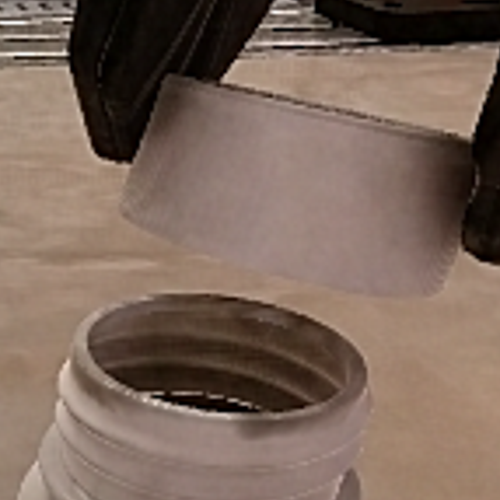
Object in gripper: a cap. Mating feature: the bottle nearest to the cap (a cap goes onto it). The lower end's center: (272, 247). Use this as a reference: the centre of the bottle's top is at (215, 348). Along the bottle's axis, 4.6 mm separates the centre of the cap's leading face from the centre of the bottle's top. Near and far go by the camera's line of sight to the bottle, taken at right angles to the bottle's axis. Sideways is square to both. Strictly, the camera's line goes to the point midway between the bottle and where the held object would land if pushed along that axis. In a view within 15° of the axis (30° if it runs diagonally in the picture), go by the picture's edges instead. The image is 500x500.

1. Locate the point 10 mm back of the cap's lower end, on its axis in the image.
(316, 124)

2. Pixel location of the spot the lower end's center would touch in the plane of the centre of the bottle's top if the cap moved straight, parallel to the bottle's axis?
(262, 298)

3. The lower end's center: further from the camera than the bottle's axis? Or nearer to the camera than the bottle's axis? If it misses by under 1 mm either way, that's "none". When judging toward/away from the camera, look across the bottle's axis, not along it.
further

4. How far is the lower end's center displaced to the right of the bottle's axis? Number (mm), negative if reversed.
2.8

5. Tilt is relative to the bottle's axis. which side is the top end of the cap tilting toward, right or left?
right

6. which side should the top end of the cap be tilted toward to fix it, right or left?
left

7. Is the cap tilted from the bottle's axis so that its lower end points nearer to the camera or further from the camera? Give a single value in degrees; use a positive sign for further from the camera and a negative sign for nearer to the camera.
-12

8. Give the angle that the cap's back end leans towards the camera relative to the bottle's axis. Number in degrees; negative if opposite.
-12
